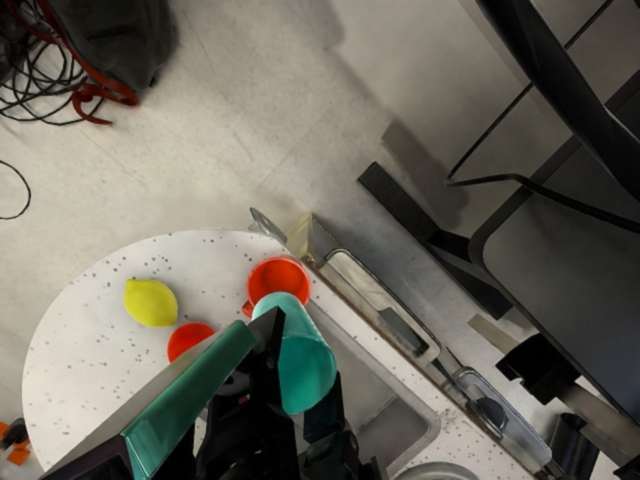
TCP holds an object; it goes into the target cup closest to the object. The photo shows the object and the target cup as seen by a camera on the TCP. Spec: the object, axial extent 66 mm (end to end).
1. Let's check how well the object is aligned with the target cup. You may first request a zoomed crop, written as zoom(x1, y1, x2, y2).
zoom(180, 230, 370, 420)
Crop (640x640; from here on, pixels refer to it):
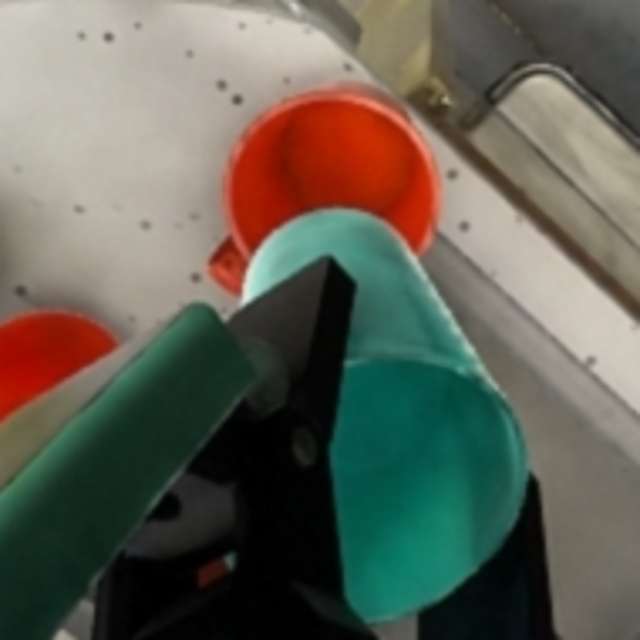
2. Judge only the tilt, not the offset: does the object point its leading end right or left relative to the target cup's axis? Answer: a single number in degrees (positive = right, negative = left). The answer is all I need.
-13
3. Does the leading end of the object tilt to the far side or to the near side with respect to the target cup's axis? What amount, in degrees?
1° to the near side
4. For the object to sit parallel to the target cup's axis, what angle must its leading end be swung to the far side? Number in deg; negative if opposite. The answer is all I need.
1
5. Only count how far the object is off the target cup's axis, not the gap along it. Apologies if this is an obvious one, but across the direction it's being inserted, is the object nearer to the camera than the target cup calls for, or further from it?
nearer
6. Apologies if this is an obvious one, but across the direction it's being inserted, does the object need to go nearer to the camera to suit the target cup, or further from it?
further
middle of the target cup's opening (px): [332, 198]
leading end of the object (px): [331, 286]
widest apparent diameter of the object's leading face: 176 px
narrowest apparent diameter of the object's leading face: 153 px
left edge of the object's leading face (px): [244, 274]
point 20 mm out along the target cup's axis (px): [323, 226]
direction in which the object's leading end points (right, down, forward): [-0.24, -0.25, 0.94]
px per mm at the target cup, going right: 3.8
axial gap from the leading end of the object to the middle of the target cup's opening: 55 mm
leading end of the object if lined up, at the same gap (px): [305, 287]
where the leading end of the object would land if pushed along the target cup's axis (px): [352, 197]
